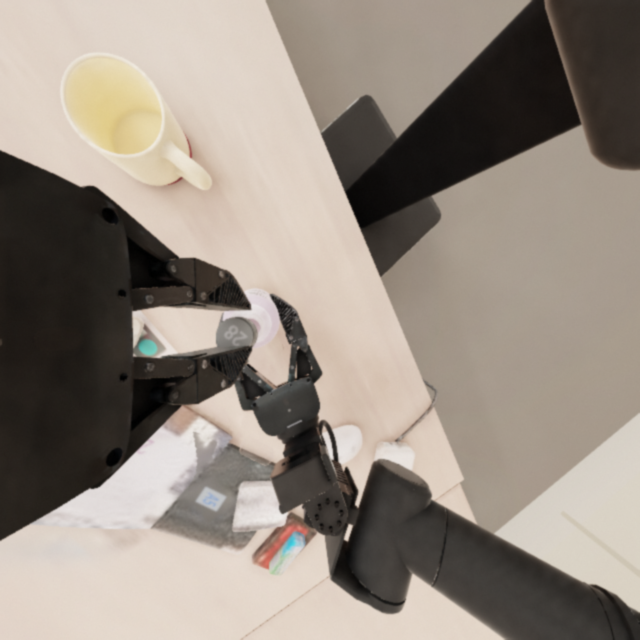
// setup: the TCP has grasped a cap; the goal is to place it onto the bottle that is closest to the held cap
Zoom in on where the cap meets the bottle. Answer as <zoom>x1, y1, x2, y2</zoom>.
<zoom>200, 280, 300, 380</zoom>
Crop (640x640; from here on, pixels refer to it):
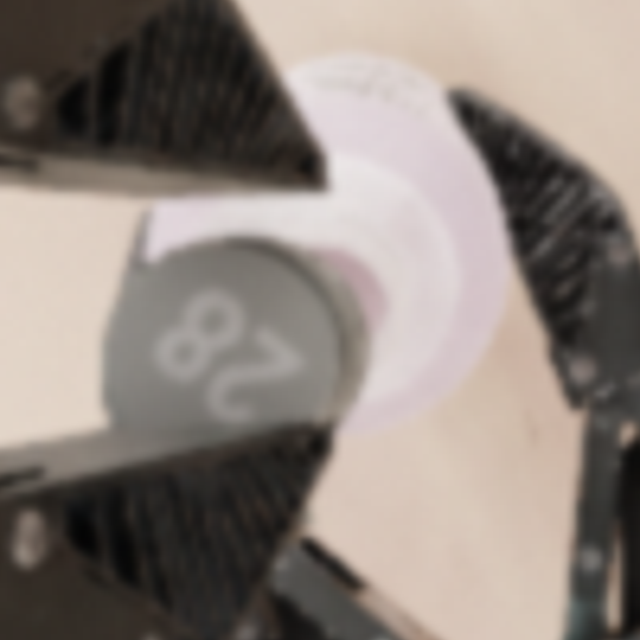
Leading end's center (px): [255, 349]
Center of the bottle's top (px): [317, 316]
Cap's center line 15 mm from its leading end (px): [226, 355]
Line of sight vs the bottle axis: 13.1 degrees
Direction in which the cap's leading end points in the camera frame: [-0.10, 0.02, 0.99]

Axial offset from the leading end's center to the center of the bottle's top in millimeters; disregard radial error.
Can't tell exactly from nearly end-on: probably 7 to 32 mm. A look from the side would help.
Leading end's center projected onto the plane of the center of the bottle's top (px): [271, 311]

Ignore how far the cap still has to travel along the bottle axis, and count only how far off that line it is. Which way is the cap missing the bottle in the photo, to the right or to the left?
It's missing it to the left.

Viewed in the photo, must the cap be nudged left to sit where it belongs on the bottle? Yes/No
No

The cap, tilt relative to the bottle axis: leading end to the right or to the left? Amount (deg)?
Right, 7.1 degrees

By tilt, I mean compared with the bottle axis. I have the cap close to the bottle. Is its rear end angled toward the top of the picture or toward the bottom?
Top

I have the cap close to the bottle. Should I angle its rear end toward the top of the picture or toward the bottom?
Bottom
